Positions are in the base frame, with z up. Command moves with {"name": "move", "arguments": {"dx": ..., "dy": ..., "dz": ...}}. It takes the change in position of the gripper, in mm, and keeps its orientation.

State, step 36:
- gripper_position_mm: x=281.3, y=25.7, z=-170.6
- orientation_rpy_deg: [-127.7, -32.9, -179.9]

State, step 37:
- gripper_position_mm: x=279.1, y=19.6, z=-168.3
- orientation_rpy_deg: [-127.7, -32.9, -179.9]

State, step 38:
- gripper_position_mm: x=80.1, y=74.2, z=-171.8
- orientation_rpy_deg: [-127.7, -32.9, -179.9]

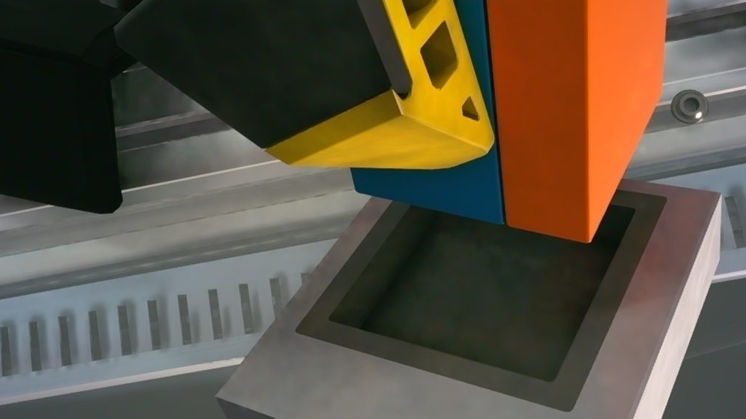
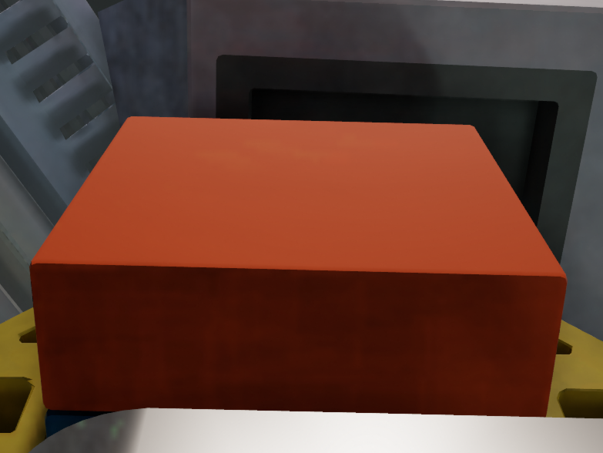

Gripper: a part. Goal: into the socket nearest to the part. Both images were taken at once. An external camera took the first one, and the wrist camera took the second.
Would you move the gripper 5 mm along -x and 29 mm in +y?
{"name": "move", "arguments": {"dx": -5.0, "dy": 29.0, "dz": 0.0}}
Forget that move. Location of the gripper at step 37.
x=279.1, y=19.6, z=-168.3
